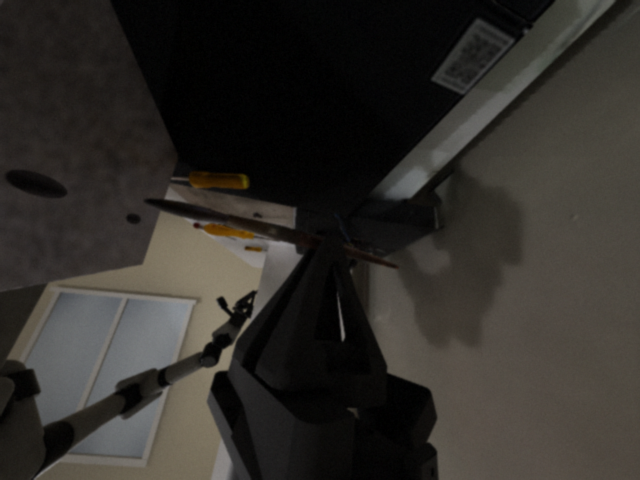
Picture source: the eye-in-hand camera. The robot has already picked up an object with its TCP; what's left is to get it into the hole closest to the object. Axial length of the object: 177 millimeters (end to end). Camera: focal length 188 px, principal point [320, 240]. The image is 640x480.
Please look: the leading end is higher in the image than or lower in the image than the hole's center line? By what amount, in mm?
3.5 mm higher
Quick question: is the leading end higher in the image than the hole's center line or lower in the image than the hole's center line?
Higher
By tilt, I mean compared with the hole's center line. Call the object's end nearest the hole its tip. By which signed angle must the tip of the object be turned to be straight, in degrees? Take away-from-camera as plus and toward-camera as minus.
+9°
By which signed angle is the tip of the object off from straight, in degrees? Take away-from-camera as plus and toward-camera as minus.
-9°
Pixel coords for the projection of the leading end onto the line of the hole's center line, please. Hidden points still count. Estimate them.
[137, 208]
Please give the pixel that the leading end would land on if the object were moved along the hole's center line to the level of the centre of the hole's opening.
[51, 176]
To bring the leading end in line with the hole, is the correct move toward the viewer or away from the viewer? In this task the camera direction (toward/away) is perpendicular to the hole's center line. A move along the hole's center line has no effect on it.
Toward
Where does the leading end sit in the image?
[143, 200]
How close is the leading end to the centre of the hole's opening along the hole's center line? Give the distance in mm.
23.2 mm
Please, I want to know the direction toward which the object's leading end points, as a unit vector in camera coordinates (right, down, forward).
[-0.78, -0.22, -0.59]
